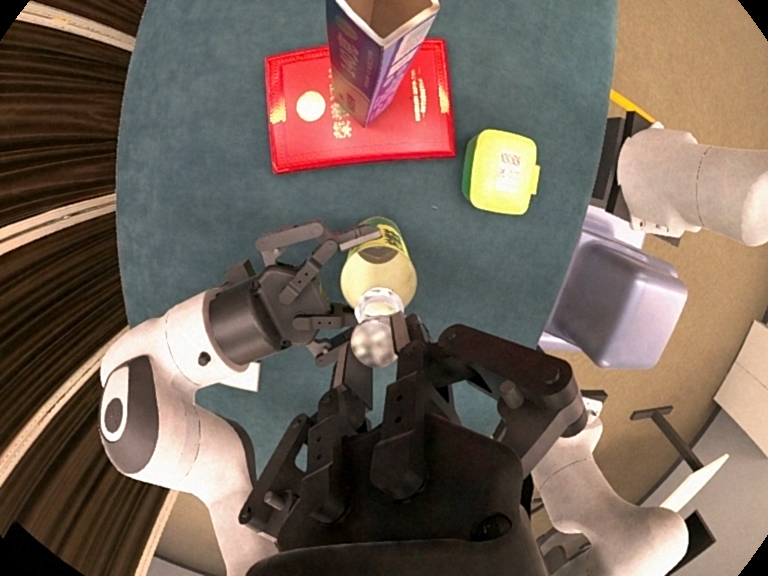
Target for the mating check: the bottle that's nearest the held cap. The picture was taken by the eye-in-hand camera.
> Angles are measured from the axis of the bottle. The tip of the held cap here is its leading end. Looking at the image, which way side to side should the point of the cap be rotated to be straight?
Left
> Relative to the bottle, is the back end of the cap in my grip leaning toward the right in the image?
No
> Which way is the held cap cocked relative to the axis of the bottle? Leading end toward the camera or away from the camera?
away
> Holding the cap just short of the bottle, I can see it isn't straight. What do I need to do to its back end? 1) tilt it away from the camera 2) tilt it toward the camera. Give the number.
1
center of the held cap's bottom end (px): (380, 338)
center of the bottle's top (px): (379, 318)
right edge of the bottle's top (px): (399, 317)
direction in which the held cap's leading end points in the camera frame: [0.21, -0.05, 0.98]
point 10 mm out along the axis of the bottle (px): (380, 326)
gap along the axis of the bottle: 24 mm
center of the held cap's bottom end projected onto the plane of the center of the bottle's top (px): (379, 318)
